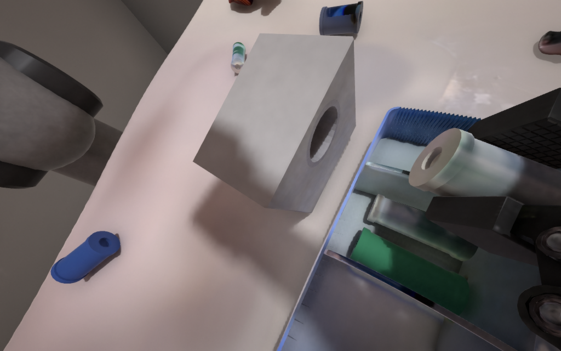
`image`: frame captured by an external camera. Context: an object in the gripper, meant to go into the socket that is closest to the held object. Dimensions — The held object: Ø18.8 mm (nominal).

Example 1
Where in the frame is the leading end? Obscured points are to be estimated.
(431, 158)
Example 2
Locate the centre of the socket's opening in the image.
(324, 135)
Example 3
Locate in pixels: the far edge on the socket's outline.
(332, 137)
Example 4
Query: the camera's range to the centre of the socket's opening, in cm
7.7 cm
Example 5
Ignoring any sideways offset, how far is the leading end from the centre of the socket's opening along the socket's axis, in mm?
35.2 mm
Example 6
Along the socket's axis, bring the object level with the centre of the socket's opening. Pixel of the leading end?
(323, 126)
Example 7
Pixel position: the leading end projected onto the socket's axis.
(422, 167)
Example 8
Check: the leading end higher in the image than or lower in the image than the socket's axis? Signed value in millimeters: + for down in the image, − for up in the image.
-3.4
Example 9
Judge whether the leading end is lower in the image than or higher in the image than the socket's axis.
higher
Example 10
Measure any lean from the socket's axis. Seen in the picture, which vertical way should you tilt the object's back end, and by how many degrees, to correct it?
Up, 7°
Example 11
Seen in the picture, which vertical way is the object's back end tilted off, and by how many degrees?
Down, 7°
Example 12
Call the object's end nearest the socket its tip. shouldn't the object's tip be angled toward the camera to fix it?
no
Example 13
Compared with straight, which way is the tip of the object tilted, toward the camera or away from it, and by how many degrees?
Toward the camera, 13°
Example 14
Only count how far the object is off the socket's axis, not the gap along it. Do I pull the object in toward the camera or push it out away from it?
Push it out away from the camera, 4.9 mm.
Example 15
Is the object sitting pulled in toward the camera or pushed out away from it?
Pulled in toward the camera, 4.9 mm.
